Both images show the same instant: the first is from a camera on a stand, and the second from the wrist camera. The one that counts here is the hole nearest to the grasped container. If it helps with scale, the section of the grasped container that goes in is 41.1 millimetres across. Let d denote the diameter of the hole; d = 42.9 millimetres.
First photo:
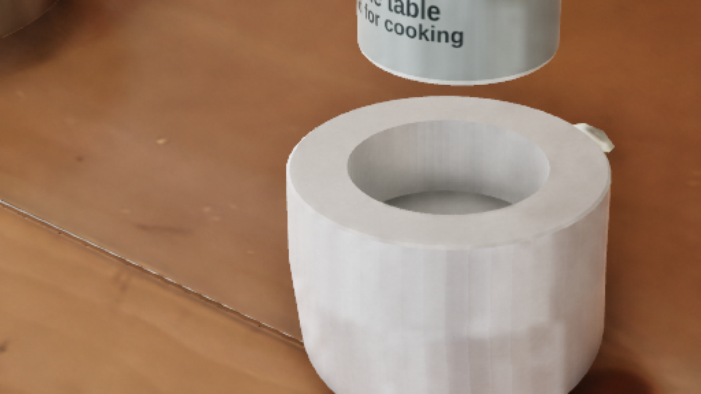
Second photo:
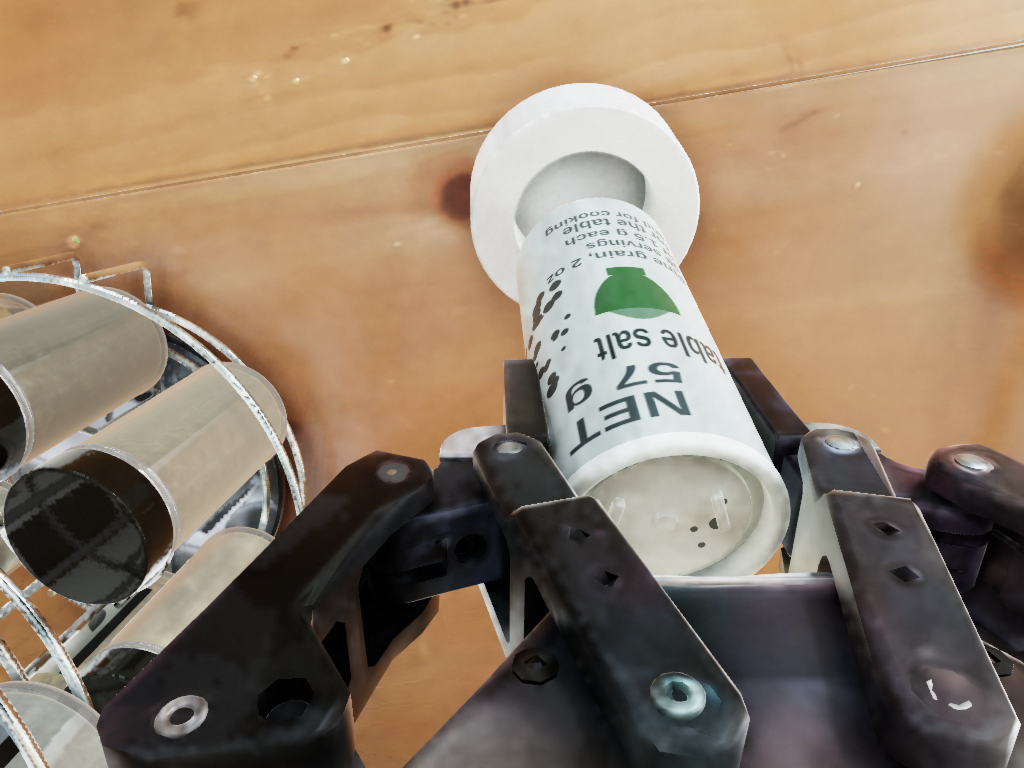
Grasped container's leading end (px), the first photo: (458,45)
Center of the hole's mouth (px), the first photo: (448,165)
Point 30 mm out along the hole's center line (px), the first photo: (449,35)
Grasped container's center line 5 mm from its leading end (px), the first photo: (458,22)
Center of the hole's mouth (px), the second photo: (585,221)
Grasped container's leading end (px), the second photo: (591,267)
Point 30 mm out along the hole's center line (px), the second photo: (600,269)
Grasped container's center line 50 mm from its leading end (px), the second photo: (622,377)
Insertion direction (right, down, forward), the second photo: [-0.05, -0.59, 0.80]
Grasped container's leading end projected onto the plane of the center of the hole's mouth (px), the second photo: (578,222)
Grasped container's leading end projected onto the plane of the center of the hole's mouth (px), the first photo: (456,167)
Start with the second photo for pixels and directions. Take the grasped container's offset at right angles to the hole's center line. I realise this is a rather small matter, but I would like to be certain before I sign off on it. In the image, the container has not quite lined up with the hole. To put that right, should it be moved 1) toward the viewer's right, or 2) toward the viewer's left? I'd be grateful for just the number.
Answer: 1
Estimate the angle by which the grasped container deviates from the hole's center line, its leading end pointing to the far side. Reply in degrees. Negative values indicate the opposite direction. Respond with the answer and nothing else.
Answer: 0
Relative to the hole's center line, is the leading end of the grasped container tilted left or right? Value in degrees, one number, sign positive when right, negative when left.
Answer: 0
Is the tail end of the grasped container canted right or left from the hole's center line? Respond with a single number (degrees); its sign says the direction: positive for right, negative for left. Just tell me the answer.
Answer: 0
